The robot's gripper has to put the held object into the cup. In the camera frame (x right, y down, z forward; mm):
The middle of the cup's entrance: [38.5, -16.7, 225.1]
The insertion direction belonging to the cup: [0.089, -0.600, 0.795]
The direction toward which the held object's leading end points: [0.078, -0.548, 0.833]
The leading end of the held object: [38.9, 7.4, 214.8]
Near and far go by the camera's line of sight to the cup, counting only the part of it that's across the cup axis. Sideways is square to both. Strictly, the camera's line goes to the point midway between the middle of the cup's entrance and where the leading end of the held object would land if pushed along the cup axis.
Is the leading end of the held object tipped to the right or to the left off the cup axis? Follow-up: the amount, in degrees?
1 degree left
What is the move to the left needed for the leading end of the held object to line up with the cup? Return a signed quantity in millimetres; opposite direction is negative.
0.2
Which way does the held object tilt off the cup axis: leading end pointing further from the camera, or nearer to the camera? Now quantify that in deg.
3 degrees further
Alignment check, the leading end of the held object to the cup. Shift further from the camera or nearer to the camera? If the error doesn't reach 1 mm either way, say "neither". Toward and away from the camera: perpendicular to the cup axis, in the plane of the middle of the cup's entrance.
Nearer
